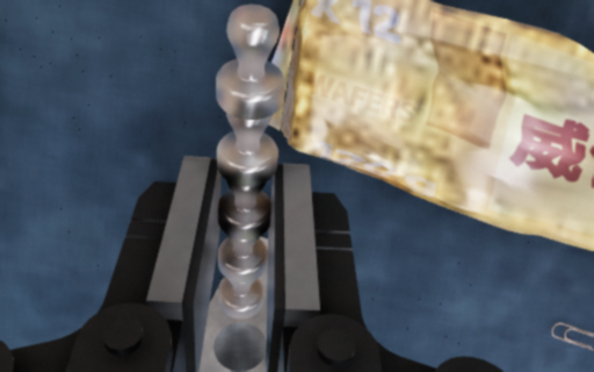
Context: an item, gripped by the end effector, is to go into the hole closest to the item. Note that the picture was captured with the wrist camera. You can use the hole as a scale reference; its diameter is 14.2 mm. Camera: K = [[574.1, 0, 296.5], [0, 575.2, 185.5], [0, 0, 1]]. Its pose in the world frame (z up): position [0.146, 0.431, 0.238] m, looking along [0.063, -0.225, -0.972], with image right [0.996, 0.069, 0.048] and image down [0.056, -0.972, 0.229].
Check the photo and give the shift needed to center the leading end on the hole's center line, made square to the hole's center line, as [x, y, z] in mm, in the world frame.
[0.2, -0.9, 1.3]

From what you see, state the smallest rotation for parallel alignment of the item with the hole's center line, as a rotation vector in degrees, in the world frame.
[0, 0, 1]

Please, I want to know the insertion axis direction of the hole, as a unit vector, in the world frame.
[0.00, -0.82, -0.57]

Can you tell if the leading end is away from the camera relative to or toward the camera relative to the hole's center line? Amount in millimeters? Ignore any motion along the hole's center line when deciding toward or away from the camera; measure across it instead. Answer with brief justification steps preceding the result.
Leading end at (240, 300), hole at (240, 346)
Gap along the axis ≈ 20.9 mm
Pushed straight in, it lands at (240, 340)
Its miss has a component of 5.5 px away from the camera
Scale that way ≈ 3.43 px/mm
Offset = 5.5 / 3.43 = 1.6 mm
Answer: 1.6 mm away

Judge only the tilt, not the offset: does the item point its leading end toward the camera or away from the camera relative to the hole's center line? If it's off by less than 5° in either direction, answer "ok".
ok

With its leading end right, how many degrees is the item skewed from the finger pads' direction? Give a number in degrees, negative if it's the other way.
0

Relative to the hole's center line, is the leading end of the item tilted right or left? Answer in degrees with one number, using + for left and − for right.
1
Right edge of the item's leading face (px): (263, 300)
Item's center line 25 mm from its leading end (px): (243, 238)
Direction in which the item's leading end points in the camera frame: [-0.10, 0.67, 0.74]
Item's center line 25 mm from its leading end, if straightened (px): (242, 238)
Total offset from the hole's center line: 1.6 mm
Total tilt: 1°
